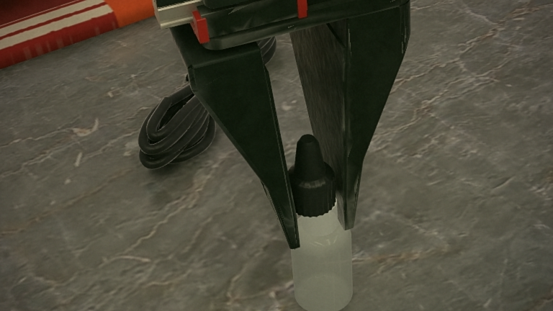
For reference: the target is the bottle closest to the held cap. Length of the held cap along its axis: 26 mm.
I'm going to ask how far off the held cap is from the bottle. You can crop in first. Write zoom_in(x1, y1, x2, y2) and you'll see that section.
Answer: zoom_in(260, 120, 370, 230)
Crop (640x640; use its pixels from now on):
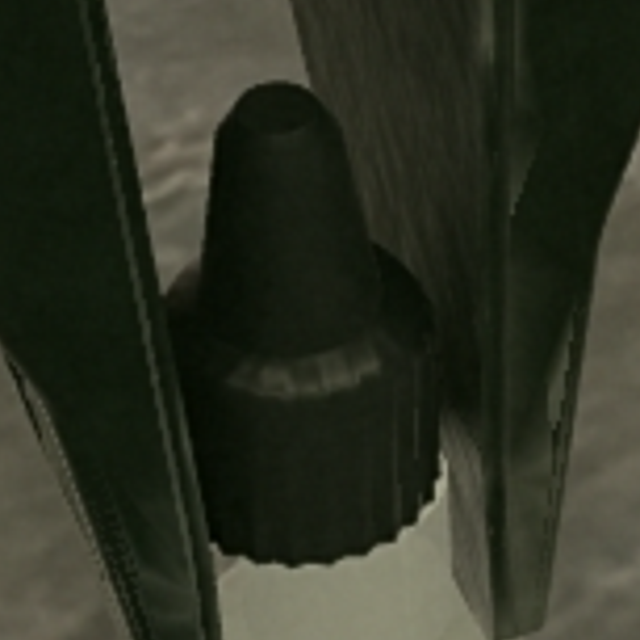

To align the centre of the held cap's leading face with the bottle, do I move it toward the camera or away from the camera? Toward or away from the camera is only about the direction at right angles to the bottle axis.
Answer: away

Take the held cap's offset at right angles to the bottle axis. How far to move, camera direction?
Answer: 0.6 mm away from the camera.
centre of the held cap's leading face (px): (302, 474)
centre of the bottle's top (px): (340, 476)
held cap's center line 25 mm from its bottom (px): (276, 115)
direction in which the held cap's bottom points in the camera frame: [0.07, 0.77, 0.63]
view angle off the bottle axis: 48 degrees

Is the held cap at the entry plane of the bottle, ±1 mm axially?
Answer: yes
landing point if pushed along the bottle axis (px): (303, 485)
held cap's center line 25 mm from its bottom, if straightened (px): (281, 118)
